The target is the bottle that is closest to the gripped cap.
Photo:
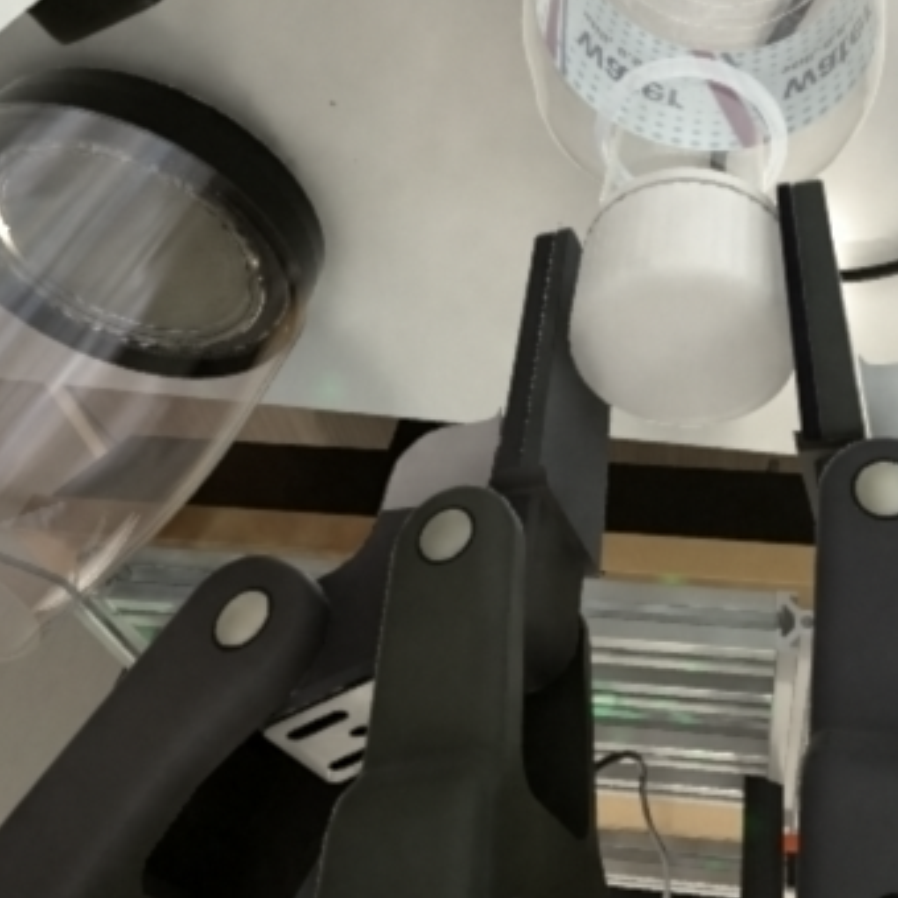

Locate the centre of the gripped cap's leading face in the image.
(688, 254)

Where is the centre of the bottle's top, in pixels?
(681, 219)

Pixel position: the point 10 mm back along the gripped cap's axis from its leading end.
(686, 306)

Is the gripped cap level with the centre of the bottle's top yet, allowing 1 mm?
No

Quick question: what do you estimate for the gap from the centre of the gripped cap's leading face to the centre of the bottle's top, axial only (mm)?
4.6 mm

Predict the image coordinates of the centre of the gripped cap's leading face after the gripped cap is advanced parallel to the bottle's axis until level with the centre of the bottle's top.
(691, 230)

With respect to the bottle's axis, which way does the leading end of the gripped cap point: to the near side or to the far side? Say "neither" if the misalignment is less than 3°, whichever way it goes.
Far side

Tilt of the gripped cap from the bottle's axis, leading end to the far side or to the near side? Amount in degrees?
Far side, 5°

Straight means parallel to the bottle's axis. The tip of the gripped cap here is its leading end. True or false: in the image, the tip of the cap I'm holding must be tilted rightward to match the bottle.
True

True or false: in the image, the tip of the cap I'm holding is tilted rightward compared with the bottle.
False

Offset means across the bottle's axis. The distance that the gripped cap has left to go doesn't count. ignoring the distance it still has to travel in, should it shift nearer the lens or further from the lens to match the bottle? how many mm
nearer the lens, 1.8 mm

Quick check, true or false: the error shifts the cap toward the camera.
False

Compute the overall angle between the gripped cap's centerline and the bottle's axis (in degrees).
5°
